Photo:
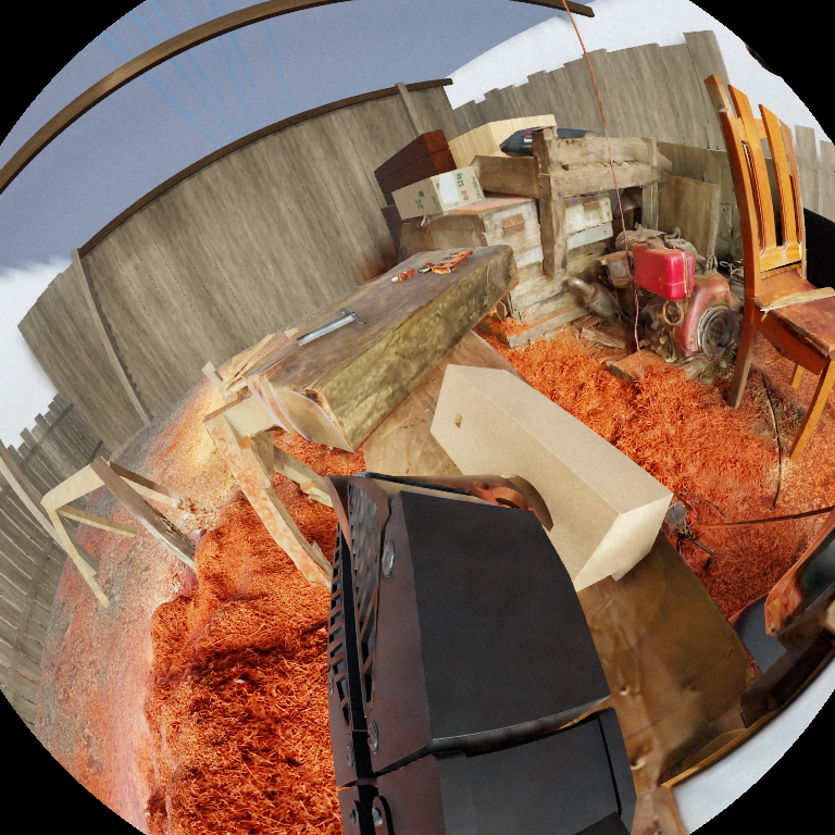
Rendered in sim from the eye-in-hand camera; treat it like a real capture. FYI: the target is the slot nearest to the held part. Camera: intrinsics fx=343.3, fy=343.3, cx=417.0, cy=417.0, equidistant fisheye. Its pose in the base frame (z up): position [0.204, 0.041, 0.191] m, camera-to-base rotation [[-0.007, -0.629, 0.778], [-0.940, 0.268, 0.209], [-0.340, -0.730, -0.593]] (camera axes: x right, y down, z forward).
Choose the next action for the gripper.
Tilt the held part's back end 9° farther from the camera, pivoting on its leading end. Shift the held part 5.2 mm farther from the camera. Then guide it straight in.
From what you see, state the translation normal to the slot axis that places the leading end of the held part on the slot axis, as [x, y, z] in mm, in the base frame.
[2.4, 3.4, -3.2]
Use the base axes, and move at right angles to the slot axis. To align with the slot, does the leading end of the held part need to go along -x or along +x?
+x
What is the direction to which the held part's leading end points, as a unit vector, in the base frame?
[0.36, -0.65, -0.67]
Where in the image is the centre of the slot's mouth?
(528, 494)
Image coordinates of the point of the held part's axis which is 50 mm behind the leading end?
(413, 505)
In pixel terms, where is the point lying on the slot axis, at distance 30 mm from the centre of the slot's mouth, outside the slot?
(472, 503)
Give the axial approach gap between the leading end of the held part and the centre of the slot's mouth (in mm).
10.8 mm
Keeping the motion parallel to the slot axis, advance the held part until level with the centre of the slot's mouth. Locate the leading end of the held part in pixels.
(536, 492)
